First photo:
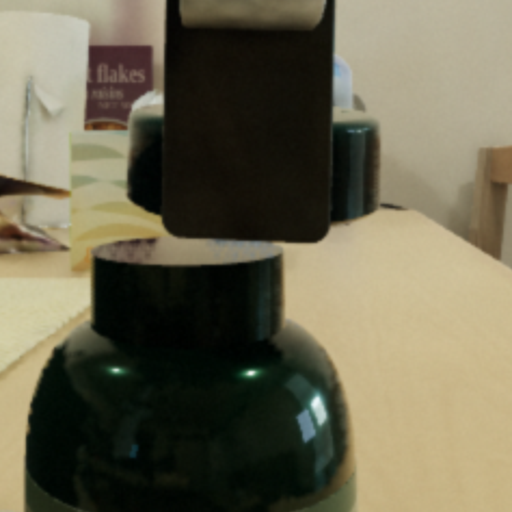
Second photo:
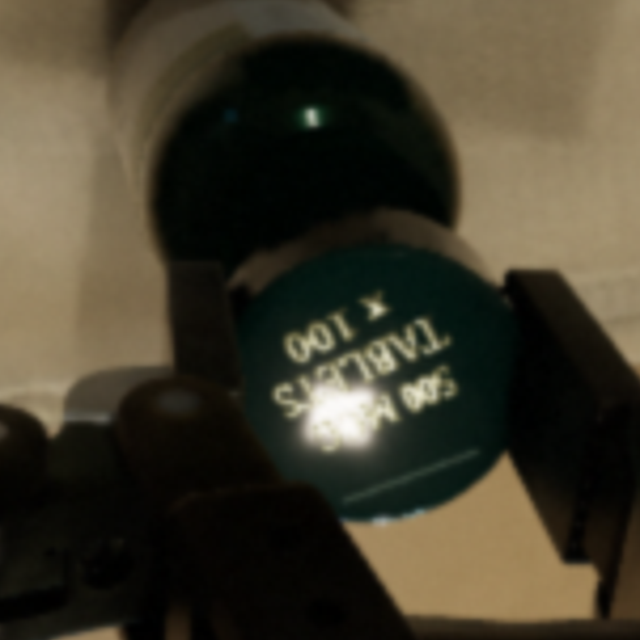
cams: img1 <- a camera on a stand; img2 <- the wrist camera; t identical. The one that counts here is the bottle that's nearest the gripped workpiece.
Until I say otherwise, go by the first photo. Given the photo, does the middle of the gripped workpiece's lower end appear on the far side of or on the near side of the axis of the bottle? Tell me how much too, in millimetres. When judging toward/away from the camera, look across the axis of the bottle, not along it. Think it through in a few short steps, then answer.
The first photo: leading end at (250, 199), bottle at (186, 248)
The second photo: leading end at (359, 345), bottle at (341, 253)
Let g be the gap along the axis, d the offset away from the first photo's camera, and s the offset to the right in the first photo
s ≈ 10.3 mm
In the first photo it looks 7.6 mm out along the axis: 0.99 g + 0.14 d - 0.01 s = 7.6
In the second photo it looks -5.0 mm across the axis (right is positive): 0.82 d - 0.58 s = -5.0
Solving: g = 7.6 mm, d = 1.2 mm
=> 1.2 mm to the far side
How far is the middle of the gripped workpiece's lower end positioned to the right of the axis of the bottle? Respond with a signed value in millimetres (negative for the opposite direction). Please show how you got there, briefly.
Leading end at (250, 199), bottle at (186, 248)
Gap along the axis ≈ 7.6 mm
Pushed straight on, it lands at (251, 247)
Its miss has a component of 65.3 px right
Scale that way ≈ 6.32 px/mm
Offset = 65.3 / 6.32 = 10.3 mm
=> 10.3
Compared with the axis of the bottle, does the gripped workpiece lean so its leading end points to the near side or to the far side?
Far side
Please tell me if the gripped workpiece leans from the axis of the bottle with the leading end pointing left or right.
Left
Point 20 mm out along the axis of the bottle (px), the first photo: (184, 121)
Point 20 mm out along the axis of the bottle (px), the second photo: (379, 309)
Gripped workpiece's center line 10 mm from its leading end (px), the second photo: (368, 379)
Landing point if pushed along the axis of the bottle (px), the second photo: (345, 323)
